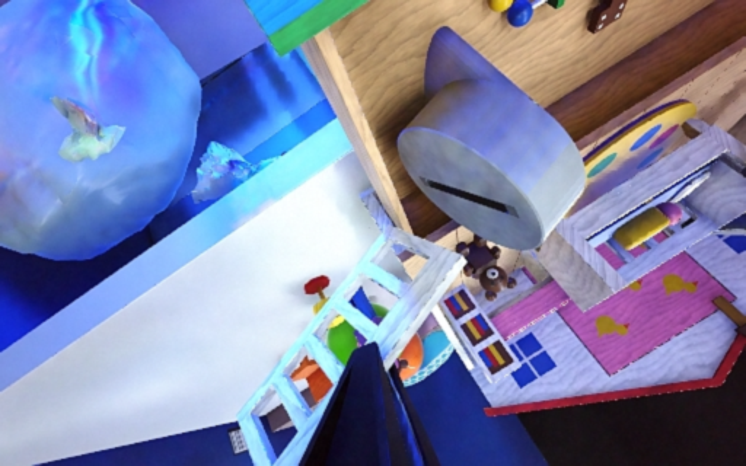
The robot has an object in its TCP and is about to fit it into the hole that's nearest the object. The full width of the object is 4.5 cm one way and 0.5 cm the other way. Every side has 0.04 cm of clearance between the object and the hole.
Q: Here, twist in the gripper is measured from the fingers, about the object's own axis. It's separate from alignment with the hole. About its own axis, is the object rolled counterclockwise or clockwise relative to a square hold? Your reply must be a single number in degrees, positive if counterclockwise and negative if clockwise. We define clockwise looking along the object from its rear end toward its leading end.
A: 1.8

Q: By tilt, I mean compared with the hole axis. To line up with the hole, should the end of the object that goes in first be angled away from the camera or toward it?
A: toward

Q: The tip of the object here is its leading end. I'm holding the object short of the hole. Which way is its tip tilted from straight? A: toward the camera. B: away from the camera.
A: B

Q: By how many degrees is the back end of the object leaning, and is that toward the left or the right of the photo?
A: 2.8°, toward the right.

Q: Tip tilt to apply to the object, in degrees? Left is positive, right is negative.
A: -2.8°

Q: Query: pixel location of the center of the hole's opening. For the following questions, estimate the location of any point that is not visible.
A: [462, 194]

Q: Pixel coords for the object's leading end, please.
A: [423, 240]

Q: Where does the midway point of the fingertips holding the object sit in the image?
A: [370, 349]

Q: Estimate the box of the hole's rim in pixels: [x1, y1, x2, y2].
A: [424, 178, 509, 213]

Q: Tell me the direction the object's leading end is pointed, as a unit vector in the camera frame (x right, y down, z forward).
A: [0.62, -0.77, 0.18]

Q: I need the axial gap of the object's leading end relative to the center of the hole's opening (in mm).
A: 26 mm

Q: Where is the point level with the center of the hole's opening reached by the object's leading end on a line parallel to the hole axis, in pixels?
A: [462, 194]

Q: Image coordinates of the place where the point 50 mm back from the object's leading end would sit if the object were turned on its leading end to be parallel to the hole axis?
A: [343, 335]

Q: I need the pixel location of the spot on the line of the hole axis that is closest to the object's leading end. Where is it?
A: [423, 240]
